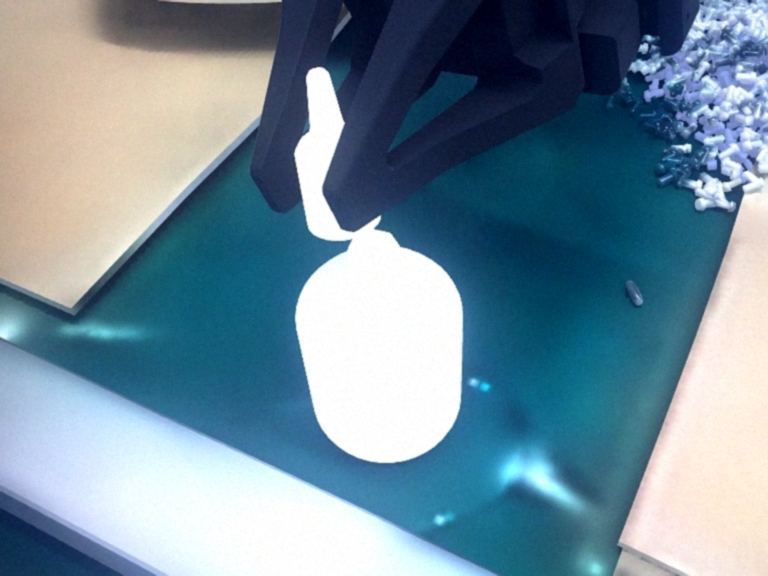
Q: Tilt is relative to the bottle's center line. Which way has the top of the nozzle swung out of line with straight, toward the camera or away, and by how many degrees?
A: Away from the camera, 14°

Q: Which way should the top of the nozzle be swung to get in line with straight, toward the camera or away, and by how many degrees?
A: Toward the camera, 14°

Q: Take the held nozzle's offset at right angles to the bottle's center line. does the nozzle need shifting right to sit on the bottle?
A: yes

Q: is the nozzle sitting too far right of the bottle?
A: no

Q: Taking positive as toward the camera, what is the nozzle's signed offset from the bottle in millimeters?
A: +6 mm

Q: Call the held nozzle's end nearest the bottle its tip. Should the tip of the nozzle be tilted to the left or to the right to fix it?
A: The tip should be tilted to the left.

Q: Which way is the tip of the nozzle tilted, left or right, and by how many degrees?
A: Right, 3 degrees

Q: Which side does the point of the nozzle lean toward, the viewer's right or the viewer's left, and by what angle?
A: The viewer's right, 3°
